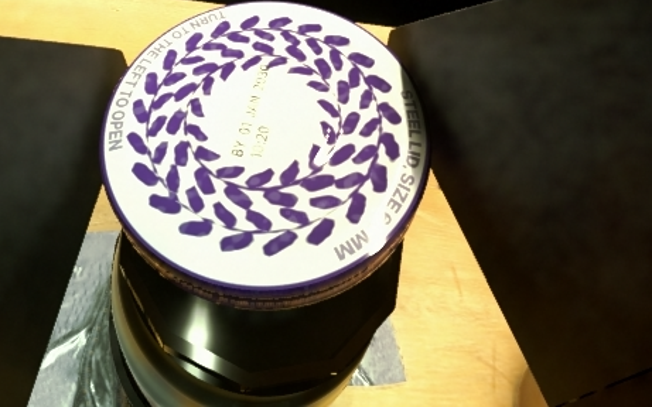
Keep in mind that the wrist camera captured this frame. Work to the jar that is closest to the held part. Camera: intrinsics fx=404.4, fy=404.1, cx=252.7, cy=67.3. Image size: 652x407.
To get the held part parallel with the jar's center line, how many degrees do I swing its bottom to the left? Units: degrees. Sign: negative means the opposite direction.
9

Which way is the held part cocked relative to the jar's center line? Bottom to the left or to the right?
right

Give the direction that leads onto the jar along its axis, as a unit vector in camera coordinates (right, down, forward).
[-0.14, 0.67, 0.73]

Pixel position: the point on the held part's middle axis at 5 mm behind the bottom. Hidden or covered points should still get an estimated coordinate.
(262, 121)

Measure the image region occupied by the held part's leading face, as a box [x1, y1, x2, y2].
[109, 23, 424, 310]

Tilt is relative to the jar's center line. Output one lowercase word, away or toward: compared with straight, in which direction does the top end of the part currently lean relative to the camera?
toward

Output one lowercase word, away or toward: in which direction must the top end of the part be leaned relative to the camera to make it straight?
away

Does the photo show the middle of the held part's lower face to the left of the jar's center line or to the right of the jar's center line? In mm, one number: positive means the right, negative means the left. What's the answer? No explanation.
-5

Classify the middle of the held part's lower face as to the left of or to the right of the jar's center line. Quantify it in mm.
5 mm left

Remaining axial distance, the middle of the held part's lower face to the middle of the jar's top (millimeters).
9 mm

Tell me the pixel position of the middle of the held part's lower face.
(263, 133)

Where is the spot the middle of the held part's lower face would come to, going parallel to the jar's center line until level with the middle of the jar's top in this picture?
(257, 155)

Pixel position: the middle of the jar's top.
(265, 208)

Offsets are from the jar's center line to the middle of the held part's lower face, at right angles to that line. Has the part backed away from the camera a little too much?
Yes

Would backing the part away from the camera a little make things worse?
Yes

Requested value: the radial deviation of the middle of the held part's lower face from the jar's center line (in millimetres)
13
